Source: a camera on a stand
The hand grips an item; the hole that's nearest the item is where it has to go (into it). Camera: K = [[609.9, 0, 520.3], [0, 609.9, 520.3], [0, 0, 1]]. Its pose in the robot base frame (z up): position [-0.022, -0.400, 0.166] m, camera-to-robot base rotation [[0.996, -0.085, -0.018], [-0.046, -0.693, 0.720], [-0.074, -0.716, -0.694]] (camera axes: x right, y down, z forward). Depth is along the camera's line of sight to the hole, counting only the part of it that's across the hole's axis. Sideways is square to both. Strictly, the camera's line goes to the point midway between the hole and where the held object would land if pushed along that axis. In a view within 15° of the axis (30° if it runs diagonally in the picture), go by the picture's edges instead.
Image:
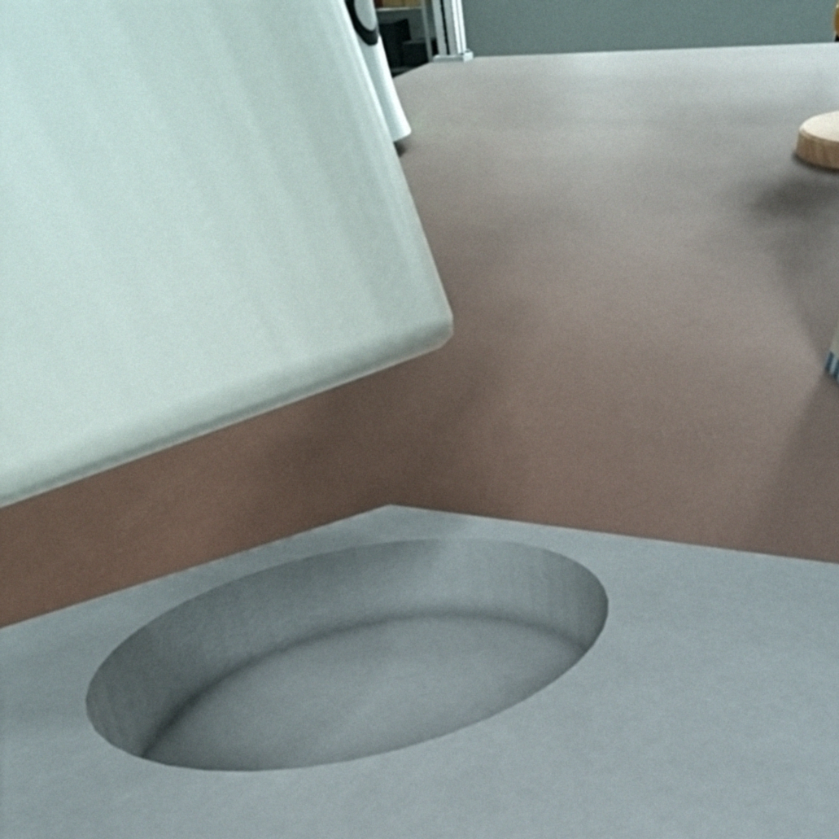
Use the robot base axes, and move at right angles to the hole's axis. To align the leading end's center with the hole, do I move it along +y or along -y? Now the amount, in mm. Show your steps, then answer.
Move right ≈ 14.3 mm, along [0.93, 0.31, -0.17]
Move to the far side ≈ -15.0 mm, along [-0.36, 0.82, -0.44]
y: 14.3 × 0.31 + -15.0 × 0.82 = -7.9 mm
Final answer: -y, 7.9 mm
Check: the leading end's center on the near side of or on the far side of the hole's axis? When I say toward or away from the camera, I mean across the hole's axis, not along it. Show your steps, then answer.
Leading end at (241, 420), hole at (369, 612)
Gap along the axis ≈ 32.9 mm
Pushed straight in, it lands at (279, 600)
Its miss has a component of 30.4 px to the far side
Scale that way ≈ 2.02 px/mm
Offset = 30.4 / 2.02 = 15.0 mm
Final answer: far side
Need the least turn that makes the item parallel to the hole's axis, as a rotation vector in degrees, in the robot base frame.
[-2, 12, -7]
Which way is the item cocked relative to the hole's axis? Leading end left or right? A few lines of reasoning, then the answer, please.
Leading end at (241, 420)
50 mm back along its center line: (81, 93)
If it were straight, that would be at (169, 77)
The difference has a component of 94.6 px left
At about 7.84 px/mm, that's 94.6 / 7.84 = 12.1 mm
Its rear end leans asin(12.1 / 50) = 14° that way, so its leading end points right
Final answer: right
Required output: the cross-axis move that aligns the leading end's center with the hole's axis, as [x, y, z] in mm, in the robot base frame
[18.7, -7.9, 4.2]
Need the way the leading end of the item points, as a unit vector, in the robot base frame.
[0.24, -0.43, -0.87]
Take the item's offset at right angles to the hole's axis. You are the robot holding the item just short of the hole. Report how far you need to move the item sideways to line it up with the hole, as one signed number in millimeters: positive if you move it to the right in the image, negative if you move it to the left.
+14.3 mm
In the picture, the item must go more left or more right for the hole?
More right
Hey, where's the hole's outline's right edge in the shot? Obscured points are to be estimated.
(581, 564)
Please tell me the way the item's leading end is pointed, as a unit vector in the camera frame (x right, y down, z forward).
[0.33, 0.90, 0.29]
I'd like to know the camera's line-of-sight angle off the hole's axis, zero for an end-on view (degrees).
68°
